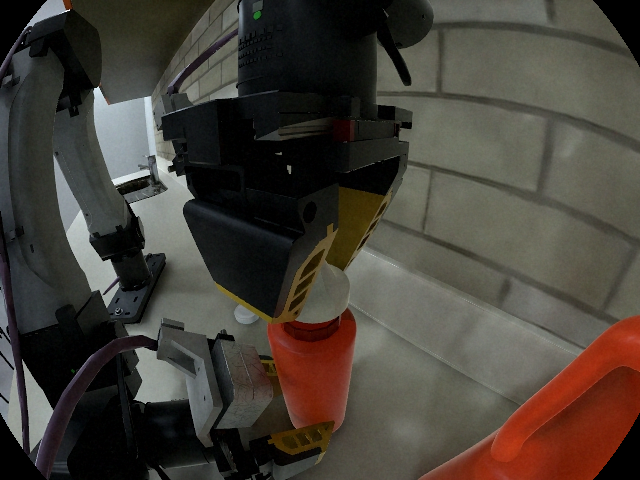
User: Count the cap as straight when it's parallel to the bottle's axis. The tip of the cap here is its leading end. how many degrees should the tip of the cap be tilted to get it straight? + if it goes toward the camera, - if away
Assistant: +2°
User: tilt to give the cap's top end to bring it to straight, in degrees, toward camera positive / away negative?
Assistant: -2°
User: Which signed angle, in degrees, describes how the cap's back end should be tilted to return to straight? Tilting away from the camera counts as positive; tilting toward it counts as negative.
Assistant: +2°
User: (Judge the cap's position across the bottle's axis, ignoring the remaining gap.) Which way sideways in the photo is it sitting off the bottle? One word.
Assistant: right
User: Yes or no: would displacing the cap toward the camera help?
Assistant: Yes
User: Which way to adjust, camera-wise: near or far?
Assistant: Near.
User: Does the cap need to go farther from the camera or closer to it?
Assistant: Closer to the camera, by 5.0 mm.
